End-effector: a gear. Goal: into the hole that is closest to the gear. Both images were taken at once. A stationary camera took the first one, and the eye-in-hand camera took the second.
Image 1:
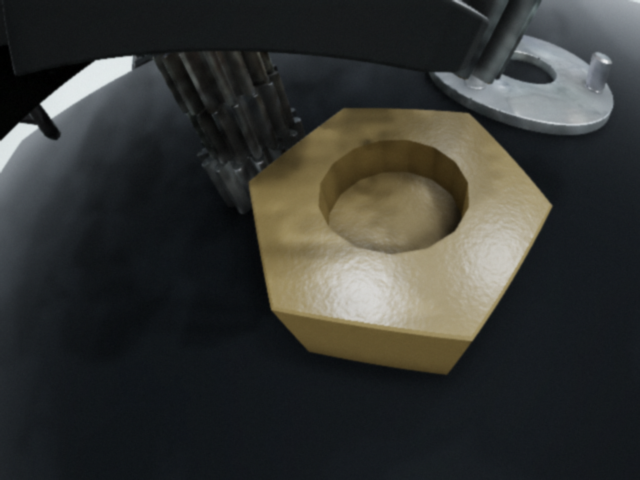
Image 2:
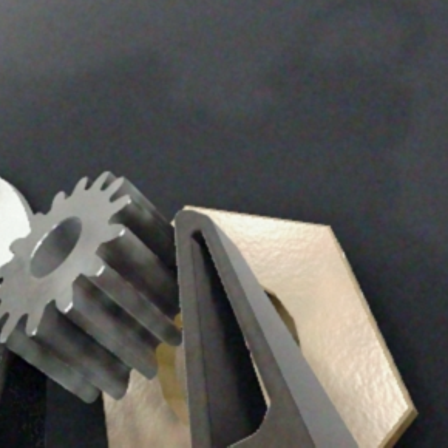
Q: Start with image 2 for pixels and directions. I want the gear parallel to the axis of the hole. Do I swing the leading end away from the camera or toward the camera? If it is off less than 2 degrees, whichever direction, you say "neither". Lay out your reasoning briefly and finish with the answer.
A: Leading end at [128, 309]
20 mm back along its center line: [71, 260]
If it were straight, that would be at [82, 290]
The difference has a component of 27.1 px away from the camera
At about 3.77 px/mm, that's 27.1 / 3.77 = 7.2 mm
Its back end leans asin(7.2 / 20) = 21° that way, so its leading end points toward the camera
Answer: away
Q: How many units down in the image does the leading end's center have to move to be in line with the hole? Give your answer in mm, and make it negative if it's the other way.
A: 0.9
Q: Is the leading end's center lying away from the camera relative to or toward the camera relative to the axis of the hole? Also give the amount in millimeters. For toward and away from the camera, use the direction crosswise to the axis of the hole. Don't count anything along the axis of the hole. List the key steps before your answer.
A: Image 2: leading end at [128, 309], hole at [223, 351]
Image 1: leading end at [411, 34], hole at [393, 188]
Let g be the gap along the axis, d the offset away from image 2's camera, and s the offset downward in image 2
s ≈ -0.9 mm
In image 2 it looks 23.3 mm out along the axis: 0.34 g + 0.94 d + 0.01 s = 23.3
In image 1 it looks 33.9 mm out along the axis: 0.68 g + 0.53 d + 0.51 s = 33.9
Solving: g = 43.5 mm, d = 9.1 mm
Answer: away, 9.1 mm
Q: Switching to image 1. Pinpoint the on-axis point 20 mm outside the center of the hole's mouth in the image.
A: [389, 133]
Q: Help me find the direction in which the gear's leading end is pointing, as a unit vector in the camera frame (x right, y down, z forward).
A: [-0.23, 0.59, 0.77]
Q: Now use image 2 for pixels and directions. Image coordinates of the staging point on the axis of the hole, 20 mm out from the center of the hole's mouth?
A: [198, 341]
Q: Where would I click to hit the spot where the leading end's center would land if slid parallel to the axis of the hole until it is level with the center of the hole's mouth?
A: [196, 337]
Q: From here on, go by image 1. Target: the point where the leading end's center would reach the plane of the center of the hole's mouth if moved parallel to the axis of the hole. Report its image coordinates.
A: [416, 172]
